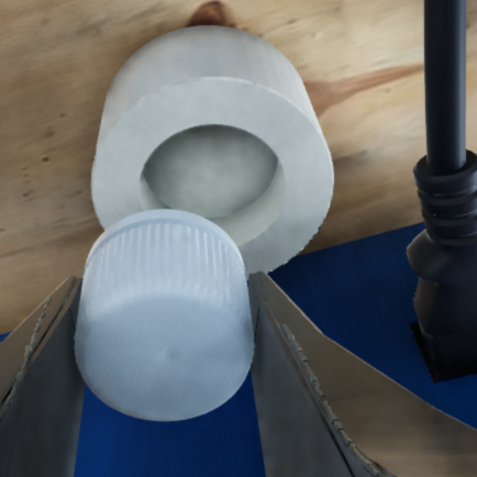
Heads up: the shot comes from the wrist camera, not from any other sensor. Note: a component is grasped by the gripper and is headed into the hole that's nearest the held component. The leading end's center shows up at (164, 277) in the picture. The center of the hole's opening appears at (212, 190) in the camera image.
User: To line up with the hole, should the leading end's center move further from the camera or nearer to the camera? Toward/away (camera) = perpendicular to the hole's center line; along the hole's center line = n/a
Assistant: Nearer
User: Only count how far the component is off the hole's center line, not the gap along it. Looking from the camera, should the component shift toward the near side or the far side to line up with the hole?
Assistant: Near side
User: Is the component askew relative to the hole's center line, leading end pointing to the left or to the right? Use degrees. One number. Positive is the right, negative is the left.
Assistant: 0
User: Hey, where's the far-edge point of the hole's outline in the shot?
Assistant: (213, 250)
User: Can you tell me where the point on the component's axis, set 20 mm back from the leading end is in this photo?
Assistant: (164, 345)
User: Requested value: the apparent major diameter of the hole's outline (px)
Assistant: 147 px
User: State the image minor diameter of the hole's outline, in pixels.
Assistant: 126 px
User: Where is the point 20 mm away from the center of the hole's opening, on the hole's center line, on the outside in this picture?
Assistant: (216, 240)
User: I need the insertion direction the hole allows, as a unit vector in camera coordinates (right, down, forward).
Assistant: [0.01, -0.47, 0.88]
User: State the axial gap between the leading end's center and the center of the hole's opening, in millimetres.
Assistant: 28.7 mm
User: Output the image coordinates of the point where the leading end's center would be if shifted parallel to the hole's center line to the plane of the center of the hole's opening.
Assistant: (165, 201)
